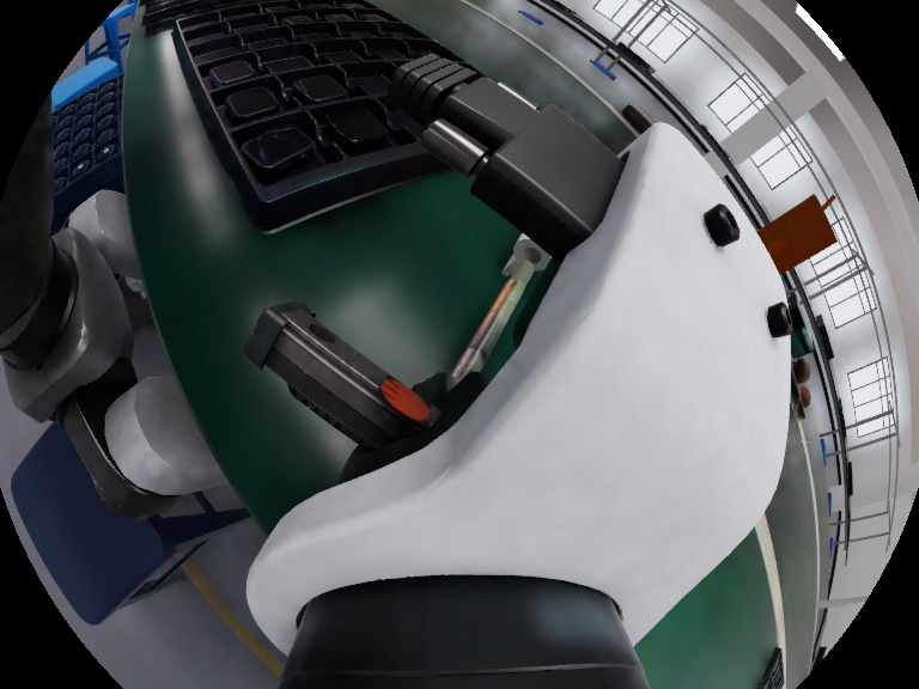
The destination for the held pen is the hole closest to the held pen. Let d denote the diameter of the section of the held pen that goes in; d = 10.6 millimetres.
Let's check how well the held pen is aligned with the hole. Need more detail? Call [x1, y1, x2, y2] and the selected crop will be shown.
[460, 220, 580, 340]
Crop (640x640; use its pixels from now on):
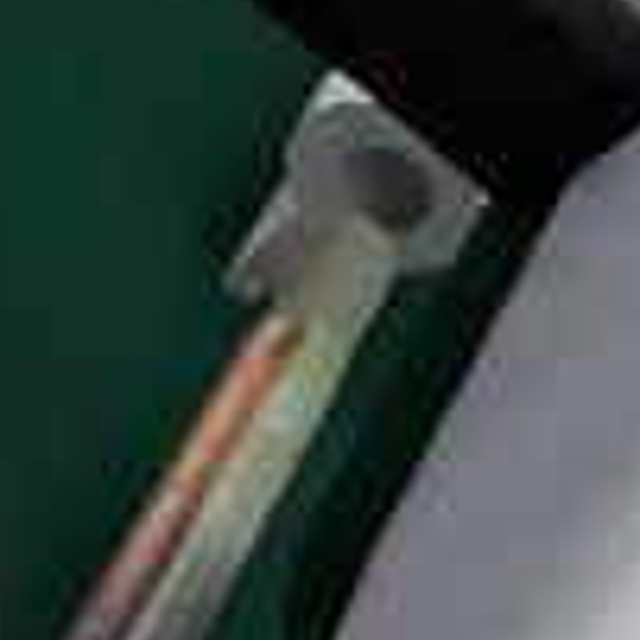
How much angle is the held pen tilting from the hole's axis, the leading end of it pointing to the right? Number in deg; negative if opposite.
1
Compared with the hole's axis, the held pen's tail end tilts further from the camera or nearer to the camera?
Further
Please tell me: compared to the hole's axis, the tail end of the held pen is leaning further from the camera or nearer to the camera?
Further
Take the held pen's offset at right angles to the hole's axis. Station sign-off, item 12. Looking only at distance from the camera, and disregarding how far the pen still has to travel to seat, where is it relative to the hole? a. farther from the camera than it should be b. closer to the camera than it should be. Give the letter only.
b
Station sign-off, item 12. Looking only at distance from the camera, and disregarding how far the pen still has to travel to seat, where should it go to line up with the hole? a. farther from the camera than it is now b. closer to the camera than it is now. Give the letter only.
a
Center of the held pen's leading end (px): [358, 244]
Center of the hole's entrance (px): [382, 189]
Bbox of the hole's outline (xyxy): [333, 144, 433, 232]
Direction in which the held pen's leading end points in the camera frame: [0.48, -0.77, 0.43]
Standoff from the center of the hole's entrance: 0.018 m
